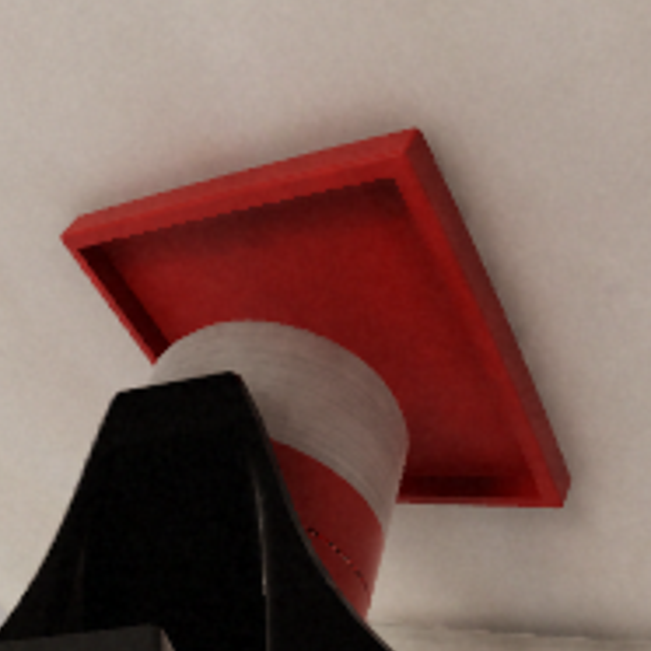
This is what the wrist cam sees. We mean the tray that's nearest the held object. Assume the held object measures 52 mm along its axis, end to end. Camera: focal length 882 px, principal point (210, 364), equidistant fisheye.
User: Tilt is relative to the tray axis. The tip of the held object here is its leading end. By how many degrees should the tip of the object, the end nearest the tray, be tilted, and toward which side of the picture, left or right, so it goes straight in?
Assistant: 9° to the right

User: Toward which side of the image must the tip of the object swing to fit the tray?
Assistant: Right
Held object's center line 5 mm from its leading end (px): (273, 431)

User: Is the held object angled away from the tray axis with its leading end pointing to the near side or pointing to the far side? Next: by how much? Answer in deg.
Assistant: 6° to the far side

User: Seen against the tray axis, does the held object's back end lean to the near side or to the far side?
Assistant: Near side
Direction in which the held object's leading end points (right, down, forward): [0.31, -0.70, 0.64]
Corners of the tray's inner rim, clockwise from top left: (75, 248), (393, 174), (544, 499), (252, 489)
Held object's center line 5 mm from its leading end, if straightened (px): (268, 431)
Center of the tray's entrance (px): (306, 371)
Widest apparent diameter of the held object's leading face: 257 px
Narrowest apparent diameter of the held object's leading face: 160 px

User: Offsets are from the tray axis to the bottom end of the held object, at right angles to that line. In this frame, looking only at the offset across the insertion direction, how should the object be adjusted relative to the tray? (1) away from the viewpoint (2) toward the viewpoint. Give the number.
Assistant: 1

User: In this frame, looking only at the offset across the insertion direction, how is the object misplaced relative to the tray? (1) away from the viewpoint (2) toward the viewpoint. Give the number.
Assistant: 2
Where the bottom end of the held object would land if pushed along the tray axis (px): (313, 355)
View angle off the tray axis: 53°
